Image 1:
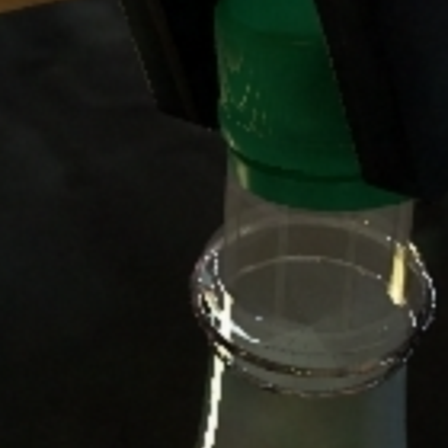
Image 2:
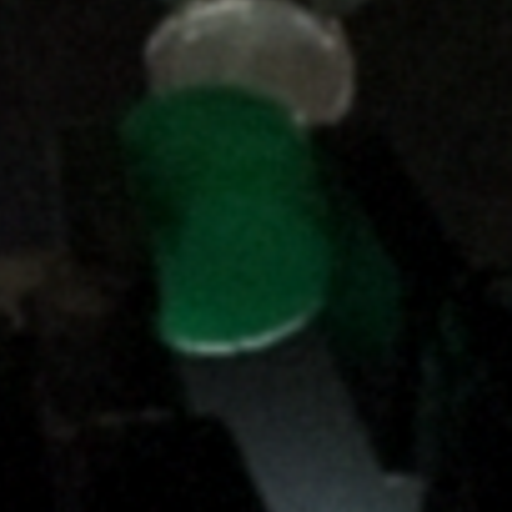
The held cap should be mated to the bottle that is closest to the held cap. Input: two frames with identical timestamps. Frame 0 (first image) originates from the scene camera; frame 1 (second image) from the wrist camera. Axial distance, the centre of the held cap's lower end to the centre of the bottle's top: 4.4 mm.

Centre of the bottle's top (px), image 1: (320, 168)
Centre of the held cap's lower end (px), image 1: (351, 155)
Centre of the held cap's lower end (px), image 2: (203, 165)
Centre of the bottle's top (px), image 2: (242, 152)
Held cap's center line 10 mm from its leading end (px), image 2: (215, 222)
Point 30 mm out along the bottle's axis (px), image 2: (229, 325)
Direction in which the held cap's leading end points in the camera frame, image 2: [-0.02, -0.55, 0.83]
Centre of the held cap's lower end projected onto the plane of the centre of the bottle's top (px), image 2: (205, 143)
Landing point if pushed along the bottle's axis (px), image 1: (348, 190)

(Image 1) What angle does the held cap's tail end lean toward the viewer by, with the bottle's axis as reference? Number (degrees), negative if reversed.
-9

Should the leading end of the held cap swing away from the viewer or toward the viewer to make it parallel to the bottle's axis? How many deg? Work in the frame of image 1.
9 deg away

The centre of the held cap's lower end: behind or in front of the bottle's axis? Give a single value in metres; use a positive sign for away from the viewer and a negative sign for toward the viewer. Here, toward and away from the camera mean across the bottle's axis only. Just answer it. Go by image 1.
-0.0034

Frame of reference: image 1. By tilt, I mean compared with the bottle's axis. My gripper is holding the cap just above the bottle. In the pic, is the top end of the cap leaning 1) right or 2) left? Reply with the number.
2

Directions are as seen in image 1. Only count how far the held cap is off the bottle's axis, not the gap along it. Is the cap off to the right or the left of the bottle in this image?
The right

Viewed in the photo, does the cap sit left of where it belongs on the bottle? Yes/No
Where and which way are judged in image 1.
No
